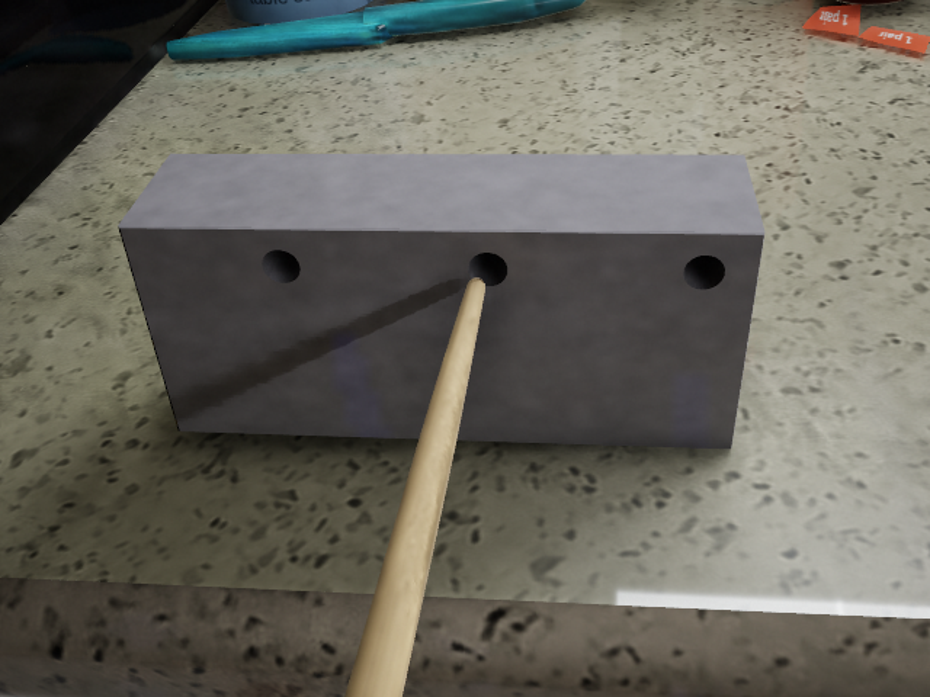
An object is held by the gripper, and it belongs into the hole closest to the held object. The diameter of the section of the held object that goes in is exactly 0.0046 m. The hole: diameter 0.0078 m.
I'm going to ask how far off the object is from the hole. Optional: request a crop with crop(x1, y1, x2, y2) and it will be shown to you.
crop(380, 230, 560, 410)
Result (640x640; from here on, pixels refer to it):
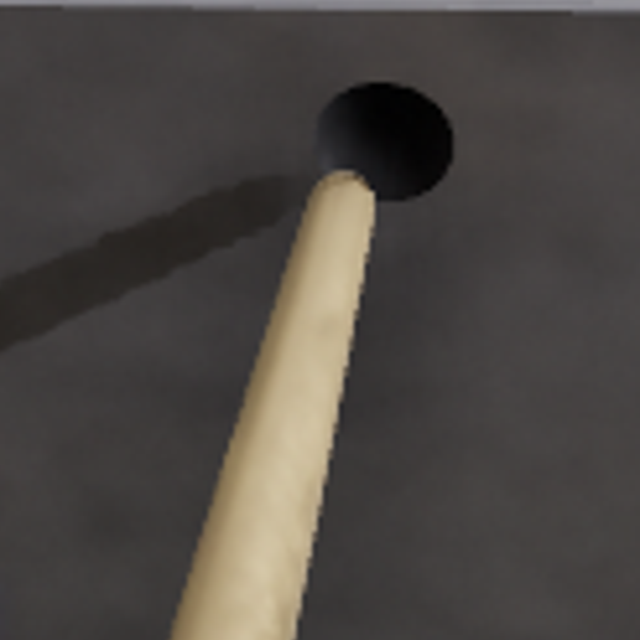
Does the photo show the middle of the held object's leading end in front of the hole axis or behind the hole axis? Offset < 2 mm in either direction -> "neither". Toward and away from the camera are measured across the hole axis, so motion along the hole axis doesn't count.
neither
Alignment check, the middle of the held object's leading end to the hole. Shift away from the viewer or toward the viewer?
toward
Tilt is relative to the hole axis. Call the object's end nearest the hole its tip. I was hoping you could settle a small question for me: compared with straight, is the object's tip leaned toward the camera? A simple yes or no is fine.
No
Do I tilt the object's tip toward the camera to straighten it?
Yes.
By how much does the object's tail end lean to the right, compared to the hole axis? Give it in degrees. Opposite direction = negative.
-2.4
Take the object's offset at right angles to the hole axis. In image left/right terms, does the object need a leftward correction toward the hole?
No
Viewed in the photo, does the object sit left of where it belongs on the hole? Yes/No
Yes
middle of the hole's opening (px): (383,143)
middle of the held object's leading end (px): (346,186)
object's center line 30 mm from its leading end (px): (270,490)
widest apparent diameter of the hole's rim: 142 px
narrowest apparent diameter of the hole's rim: 118 px
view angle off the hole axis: 33.3°
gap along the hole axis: 3 mm
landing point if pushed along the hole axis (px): (351,153)
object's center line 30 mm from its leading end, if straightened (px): (290,531)
